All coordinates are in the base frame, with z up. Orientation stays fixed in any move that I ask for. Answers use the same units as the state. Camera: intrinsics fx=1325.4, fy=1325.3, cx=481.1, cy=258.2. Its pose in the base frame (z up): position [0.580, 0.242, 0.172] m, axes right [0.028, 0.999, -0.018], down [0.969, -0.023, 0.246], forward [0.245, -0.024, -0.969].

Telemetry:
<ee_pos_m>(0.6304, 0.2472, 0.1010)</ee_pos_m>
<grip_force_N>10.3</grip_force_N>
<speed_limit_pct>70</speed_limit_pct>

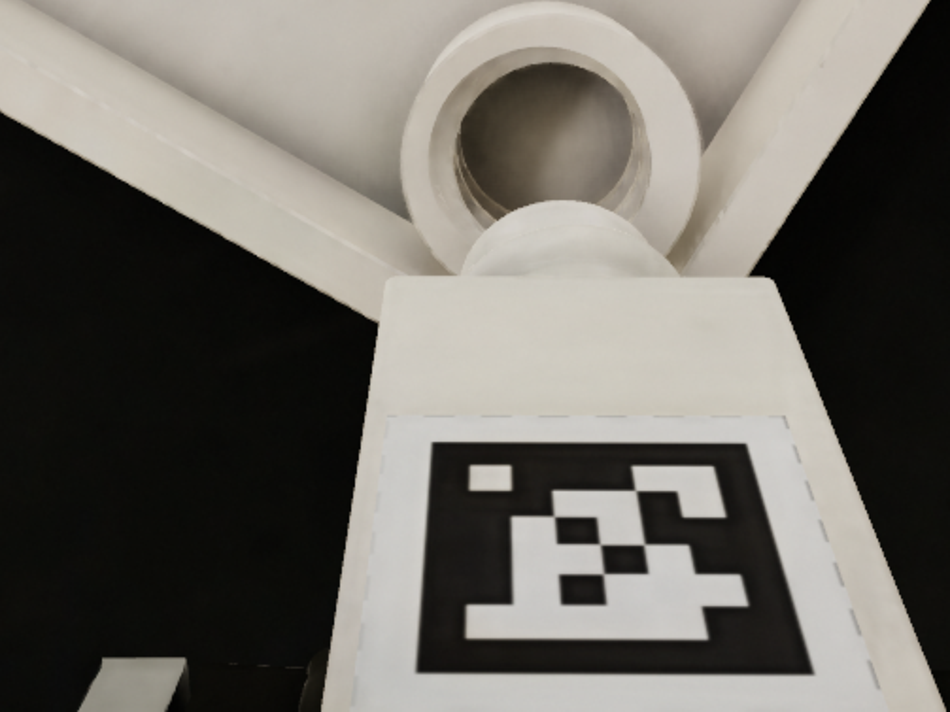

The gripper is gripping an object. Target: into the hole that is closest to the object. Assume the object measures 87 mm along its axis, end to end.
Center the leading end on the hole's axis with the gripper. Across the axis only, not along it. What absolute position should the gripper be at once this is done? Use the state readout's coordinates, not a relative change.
(0.6197, 0.2461, 0.1010)
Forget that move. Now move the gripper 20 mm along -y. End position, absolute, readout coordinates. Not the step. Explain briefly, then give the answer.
Now at (0.6304, 0.2472, 0.1010)
Move by (0.0000, -0.0200, 0.0000)
x: 0.6304 + 0.0000 = 0.6304
y: 0.2472 - 0.0200 = 0.2272
z: 0.1010 + 0.0000 = 0.1010
=> (0.6304, 0.2272, 0.1010)
